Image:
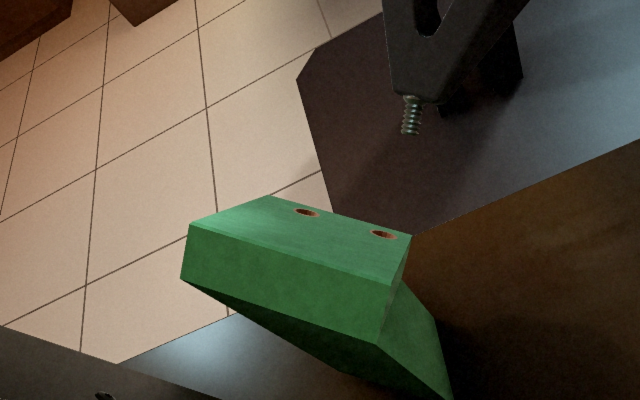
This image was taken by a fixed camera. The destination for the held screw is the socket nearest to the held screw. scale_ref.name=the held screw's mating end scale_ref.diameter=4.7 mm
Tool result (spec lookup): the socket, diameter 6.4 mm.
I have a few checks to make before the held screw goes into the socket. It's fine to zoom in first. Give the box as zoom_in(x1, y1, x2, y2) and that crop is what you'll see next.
zoom_in(280, 70, 490, 280)
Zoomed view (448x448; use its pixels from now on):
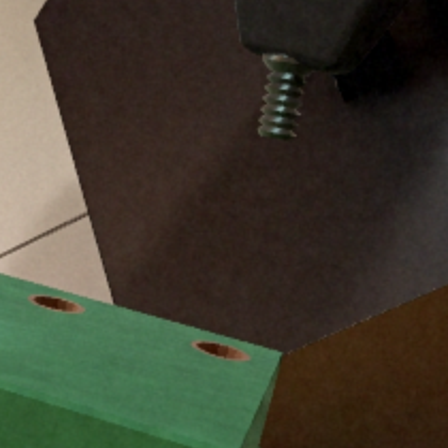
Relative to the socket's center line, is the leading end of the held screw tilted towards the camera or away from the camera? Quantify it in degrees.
towards, 2°
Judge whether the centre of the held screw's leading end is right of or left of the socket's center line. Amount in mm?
0.0 mm
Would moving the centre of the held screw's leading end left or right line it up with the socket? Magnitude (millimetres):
0.0 mm
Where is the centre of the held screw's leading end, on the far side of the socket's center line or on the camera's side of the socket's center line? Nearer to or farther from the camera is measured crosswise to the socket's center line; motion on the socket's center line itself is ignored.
camera's side
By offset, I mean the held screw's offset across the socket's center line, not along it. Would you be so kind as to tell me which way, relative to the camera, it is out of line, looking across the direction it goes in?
Toward the camera
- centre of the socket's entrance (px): (220, 350)
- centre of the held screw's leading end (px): (275, 138)
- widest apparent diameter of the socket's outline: 50 px
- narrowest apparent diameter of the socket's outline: 12 px
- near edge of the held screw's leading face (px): (275, 138)
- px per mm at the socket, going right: 7.7
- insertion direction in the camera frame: [-0.22, 0.96, 0.20]
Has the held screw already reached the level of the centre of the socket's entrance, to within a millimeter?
no
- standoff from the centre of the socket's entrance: 28.6 mm
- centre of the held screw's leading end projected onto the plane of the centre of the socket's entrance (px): (218, 357)
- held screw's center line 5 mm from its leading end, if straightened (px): (285, 97)
